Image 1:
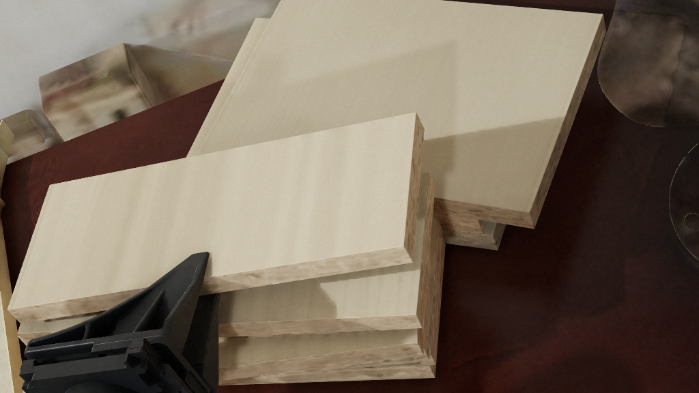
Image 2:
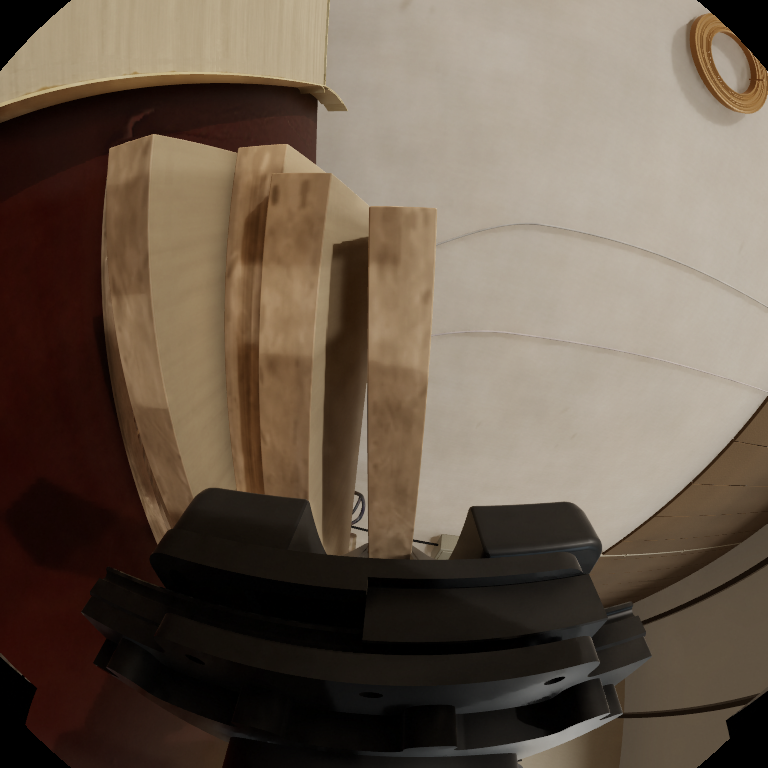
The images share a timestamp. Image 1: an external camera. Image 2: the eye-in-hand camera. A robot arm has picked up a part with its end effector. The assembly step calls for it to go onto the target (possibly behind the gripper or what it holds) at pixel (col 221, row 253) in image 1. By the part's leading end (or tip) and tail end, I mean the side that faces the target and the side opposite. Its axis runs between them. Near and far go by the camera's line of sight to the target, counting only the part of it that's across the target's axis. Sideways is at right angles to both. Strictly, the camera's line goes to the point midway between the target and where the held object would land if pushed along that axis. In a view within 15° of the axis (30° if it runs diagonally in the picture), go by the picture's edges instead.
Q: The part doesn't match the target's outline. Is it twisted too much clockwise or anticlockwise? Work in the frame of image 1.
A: anticlockwise
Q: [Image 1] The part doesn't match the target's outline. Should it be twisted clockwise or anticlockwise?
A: clockwise
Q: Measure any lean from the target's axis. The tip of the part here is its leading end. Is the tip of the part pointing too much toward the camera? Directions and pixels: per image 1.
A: Yes
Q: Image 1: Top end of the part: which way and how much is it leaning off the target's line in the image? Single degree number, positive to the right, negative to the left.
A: -2°
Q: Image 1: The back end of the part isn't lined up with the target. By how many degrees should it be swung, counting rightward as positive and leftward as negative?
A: +2°
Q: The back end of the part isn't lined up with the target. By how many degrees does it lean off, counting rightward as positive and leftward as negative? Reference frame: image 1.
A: -2°
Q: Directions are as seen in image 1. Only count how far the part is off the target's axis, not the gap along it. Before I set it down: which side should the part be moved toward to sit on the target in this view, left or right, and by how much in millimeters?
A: Left, 8 millimeters
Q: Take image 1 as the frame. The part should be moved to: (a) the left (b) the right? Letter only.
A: a
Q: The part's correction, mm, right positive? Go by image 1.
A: -8 mm
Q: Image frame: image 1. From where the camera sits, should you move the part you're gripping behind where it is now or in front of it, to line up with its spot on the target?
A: In front
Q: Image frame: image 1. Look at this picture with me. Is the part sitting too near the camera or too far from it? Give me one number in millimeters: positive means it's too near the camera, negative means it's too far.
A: -3 mm
